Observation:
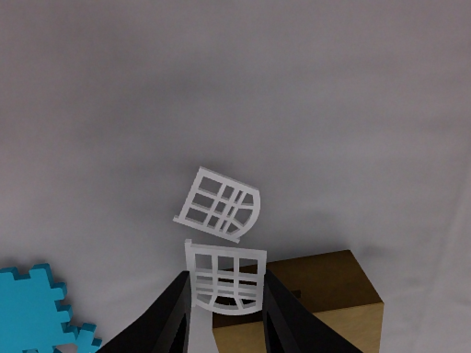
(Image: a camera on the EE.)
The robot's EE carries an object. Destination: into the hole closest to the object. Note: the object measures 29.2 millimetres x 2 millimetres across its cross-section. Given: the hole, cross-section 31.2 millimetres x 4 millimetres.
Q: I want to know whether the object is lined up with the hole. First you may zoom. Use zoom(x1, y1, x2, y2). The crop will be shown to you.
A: zoom(90, 113, 330, 353)
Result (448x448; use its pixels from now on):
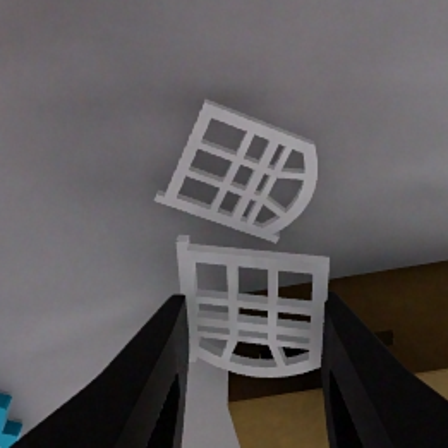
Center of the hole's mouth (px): (326, 347)
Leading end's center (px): (254, 372)
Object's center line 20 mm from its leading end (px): (253, 303)
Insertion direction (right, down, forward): [0.16, 0.89, 0.43]
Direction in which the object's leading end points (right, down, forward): [0.00, 0.91, 0.42]
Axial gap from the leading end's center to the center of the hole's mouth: 2.9 mm
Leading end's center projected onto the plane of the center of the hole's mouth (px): (256, 381)

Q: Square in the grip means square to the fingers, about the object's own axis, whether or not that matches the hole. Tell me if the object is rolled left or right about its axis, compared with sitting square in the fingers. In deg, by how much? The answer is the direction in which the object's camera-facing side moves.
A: 10° left

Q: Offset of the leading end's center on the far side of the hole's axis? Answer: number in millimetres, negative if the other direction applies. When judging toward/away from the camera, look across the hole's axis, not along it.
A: -4.4

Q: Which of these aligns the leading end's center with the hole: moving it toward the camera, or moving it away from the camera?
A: Away

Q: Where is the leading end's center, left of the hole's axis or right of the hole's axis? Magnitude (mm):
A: 16.9 mm left

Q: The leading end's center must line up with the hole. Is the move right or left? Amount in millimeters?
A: 16.9 mm right

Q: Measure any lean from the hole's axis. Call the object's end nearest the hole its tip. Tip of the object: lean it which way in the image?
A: Right

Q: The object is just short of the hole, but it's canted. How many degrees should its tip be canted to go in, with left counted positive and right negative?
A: -10°

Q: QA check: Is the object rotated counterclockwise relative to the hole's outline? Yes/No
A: No
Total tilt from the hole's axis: 10°
